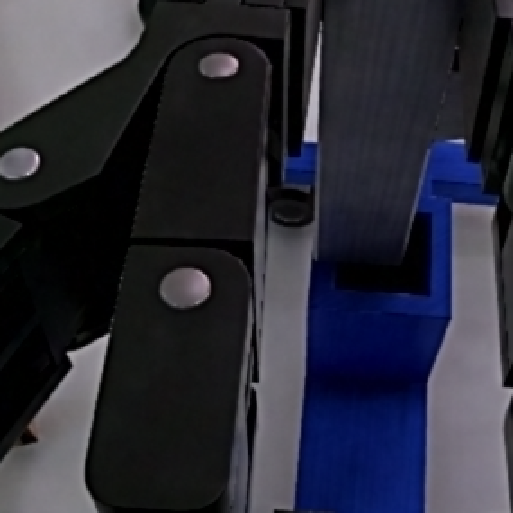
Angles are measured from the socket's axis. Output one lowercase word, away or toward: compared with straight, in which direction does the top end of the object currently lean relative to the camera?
toward
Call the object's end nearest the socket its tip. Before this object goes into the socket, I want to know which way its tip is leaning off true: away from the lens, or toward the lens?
Away from the lens
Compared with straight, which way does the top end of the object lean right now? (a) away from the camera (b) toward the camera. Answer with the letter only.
b
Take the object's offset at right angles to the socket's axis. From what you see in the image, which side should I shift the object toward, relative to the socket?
The right
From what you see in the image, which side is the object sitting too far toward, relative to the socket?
The left
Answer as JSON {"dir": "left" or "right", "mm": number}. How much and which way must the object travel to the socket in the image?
{"dir": "right", "mm": 6.1}
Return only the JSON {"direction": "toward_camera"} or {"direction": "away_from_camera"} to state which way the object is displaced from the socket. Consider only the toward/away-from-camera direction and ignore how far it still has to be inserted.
{"direction": "away_from_camera"}
